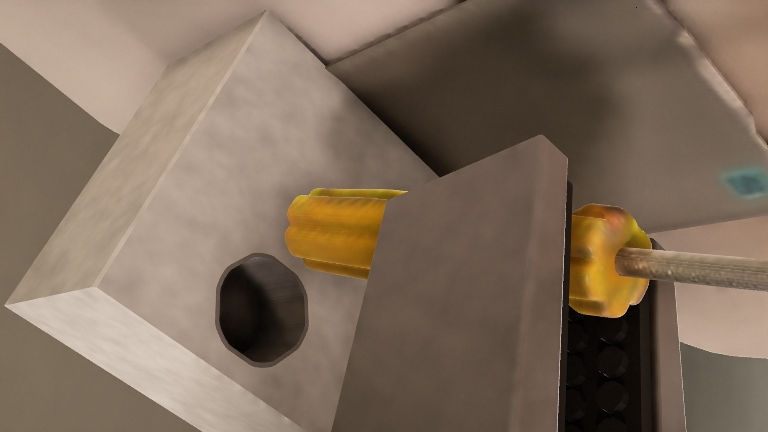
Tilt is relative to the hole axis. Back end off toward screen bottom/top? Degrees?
Toward screen bottom, 10°
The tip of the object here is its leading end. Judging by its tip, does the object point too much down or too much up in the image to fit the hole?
up
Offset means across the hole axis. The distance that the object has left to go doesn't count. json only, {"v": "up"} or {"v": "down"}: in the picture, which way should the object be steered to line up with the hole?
{"v": "down"}
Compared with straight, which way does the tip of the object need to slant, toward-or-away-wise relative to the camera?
Toward the camera
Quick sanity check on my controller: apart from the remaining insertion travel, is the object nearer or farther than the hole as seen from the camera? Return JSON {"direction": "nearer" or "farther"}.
{"direction": "nearer"}
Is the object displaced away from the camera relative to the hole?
No
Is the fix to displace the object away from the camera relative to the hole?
Yes
